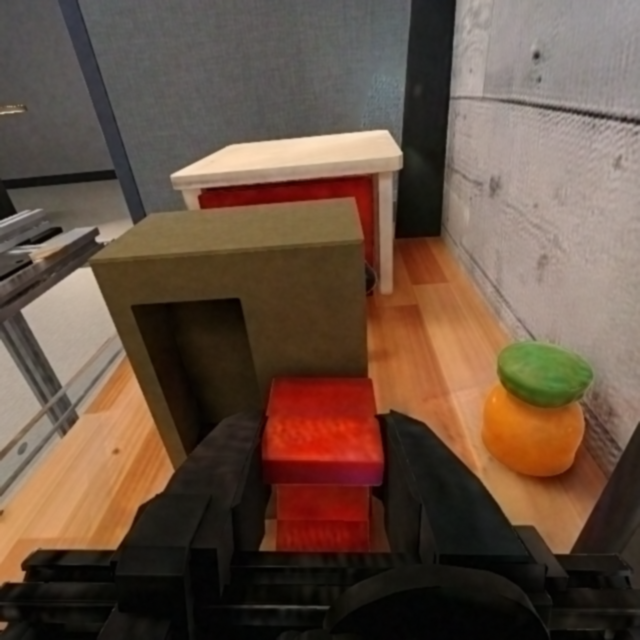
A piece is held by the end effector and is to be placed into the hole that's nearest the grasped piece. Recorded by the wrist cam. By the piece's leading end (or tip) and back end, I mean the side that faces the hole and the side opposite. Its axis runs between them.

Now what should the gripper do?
Twist the piece 4 degrees counterclockwise, as seen from its back end. Shift the piece 37.7 mm left and 15.9 mm towards the camera. Then push it straight in.
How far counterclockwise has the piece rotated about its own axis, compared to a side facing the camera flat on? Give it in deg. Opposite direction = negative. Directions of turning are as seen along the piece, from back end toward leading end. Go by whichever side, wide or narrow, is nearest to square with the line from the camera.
+1
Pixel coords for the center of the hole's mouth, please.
[210, 391]
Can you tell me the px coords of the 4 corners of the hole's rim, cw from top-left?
[129, 305], [239, 297], [273, 458], [188, 461]
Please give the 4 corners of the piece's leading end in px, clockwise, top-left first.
[273, 375], [372, 376], [362, 505], [284, 504]
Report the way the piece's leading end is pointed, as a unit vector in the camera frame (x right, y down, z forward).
[0.02, -0.52, 0.86]
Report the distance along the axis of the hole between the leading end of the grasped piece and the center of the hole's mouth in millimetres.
1.1 mm
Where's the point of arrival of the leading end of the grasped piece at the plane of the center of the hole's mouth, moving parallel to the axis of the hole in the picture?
[323, 445]
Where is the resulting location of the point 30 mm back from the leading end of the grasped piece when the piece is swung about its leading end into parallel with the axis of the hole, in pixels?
[321, 538]
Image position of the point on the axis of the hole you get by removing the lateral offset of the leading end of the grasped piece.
[209, 393]
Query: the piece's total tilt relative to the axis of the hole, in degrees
0 degrees
